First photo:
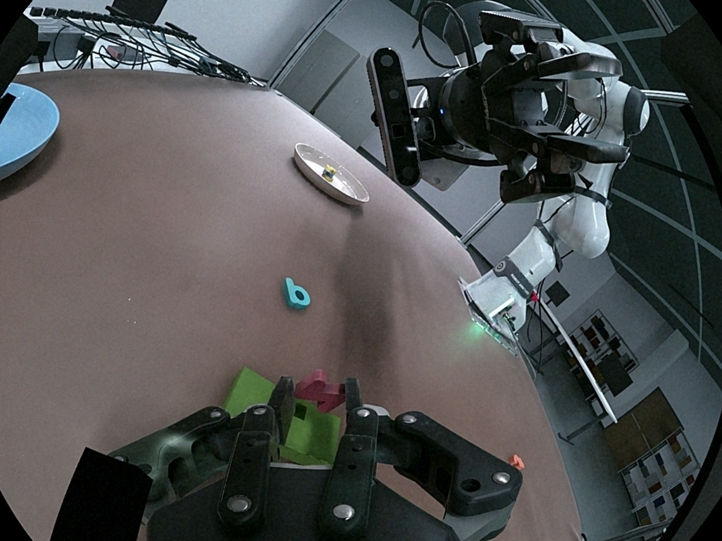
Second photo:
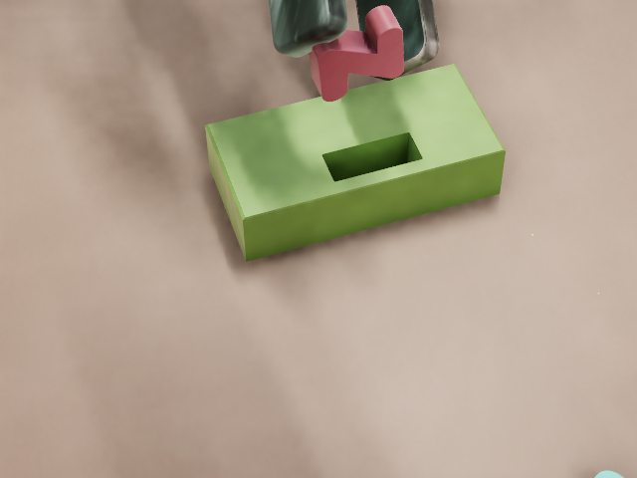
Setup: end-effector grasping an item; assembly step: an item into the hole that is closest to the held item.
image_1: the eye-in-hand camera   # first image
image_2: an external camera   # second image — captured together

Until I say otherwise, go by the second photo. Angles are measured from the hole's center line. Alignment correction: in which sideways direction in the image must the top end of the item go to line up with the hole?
Right

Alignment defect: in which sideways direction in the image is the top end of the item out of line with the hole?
Left

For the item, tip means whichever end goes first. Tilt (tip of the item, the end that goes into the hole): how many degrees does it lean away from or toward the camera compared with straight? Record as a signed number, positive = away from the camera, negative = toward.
9°

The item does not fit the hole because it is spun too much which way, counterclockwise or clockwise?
counterclockwise

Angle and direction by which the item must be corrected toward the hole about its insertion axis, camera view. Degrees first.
3° clockwise

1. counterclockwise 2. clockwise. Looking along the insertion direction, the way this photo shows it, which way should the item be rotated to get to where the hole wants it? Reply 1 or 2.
2

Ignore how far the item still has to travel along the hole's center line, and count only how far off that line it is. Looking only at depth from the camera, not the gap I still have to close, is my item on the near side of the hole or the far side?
It's on the far side.

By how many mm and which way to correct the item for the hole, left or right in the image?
4.4 mm right
